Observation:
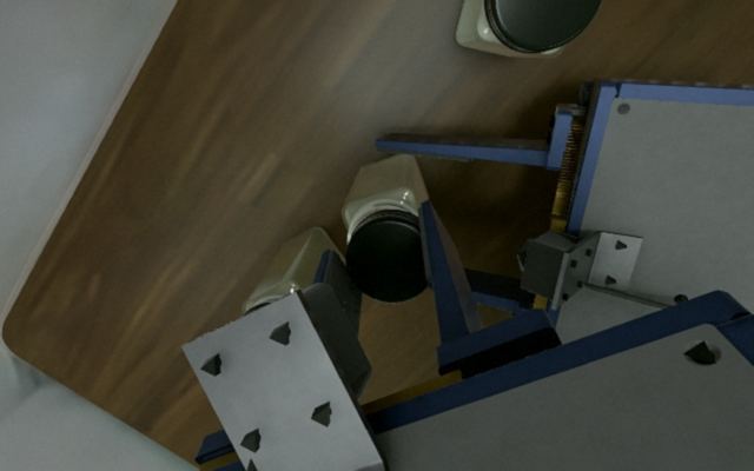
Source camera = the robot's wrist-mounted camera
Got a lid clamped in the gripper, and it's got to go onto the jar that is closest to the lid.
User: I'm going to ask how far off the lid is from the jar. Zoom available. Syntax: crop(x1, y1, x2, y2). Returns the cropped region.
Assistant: crop(320, 180, 470, 330)
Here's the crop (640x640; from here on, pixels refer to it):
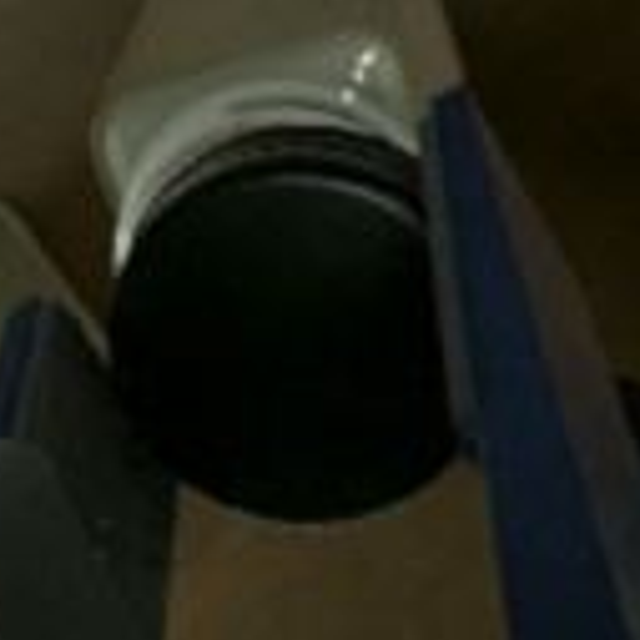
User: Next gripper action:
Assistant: Tilt the lid's back end 4° right and 6° to the far side, pivoting on its leading end. Move the lid 3.8 mm left. Then push it straight on.
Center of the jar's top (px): (278, 285)
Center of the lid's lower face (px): (310, 309)
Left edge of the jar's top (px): (116, 266)
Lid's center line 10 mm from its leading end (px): (300, 342)
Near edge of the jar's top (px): (294, 133)
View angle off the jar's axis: 25°
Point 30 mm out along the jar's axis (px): (259, 419)
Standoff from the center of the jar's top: 5.2 mm
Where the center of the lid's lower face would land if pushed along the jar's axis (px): (312, 288)
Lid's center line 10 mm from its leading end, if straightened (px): (306, 352)
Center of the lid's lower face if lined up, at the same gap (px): (275, 305)
